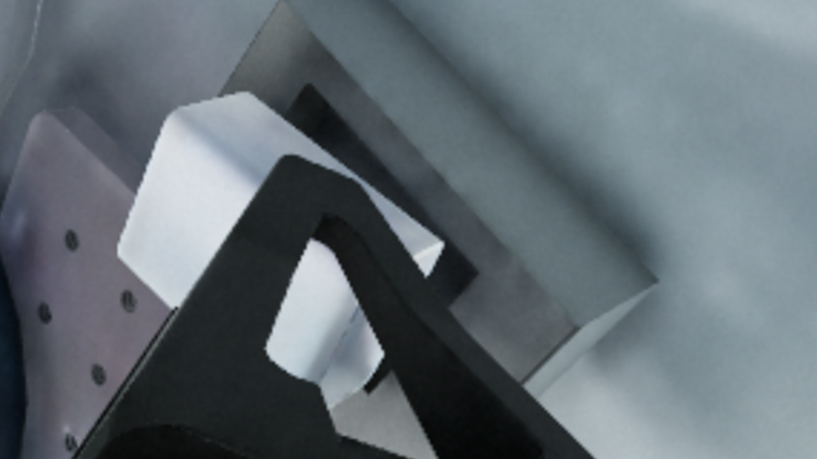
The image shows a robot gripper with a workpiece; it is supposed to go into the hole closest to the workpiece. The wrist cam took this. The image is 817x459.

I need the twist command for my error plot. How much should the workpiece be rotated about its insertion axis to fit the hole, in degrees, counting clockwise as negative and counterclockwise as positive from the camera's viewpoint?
-9.8°
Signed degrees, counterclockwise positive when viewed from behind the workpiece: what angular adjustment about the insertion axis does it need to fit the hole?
-9.8
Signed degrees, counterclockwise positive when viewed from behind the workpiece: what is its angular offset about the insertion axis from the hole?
+9.8
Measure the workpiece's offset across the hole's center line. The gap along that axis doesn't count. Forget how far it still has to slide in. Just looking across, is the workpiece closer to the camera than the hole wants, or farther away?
farther away
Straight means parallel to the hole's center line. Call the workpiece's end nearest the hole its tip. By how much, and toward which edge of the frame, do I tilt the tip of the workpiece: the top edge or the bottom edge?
5.1° toward the bottom edge
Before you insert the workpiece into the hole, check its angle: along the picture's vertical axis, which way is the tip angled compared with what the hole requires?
Up
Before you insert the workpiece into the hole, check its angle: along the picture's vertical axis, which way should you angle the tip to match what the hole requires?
Down
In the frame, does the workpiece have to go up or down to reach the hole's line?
It has to go down in the frame.
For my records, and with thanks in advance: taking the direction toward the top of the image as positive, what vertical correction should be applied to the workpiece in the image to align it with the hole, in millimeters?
-2.2 mm
